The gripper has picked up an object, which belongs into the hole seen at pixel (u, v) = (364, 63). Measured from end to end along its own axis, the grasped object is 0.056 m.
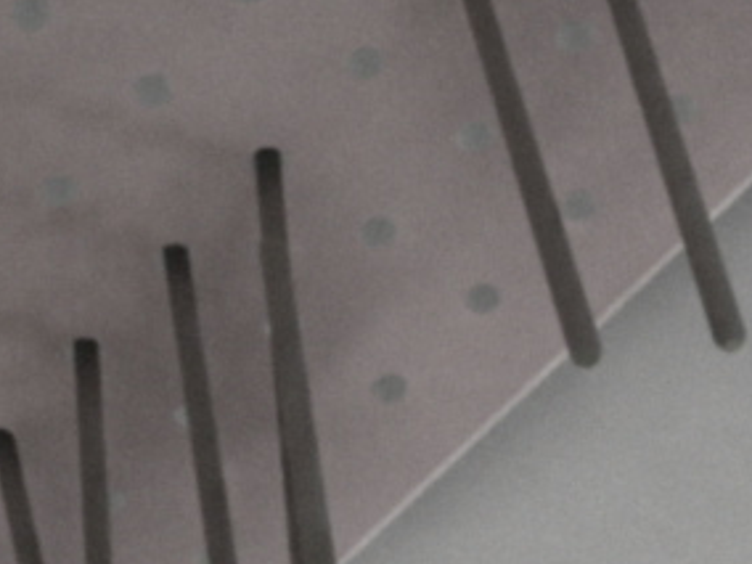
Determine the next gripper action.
Swing the object's back end 4° toward the viewer, pivoting on its leading end. Shift the object 0.0075 m to the right and 0.0018 m away from the viewer. Then guide it straight in.
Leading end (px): (271, 239)
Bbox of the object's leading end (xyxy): [257, 229, 285, 250]
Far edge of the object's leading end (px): (273, 249)
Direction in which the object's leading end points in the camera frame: [-0.15, -0.65, 0.75]
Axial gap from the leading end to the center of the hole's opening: 0.0185 m
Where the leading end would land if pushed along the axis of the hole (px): (246, 59)
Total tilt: 4°
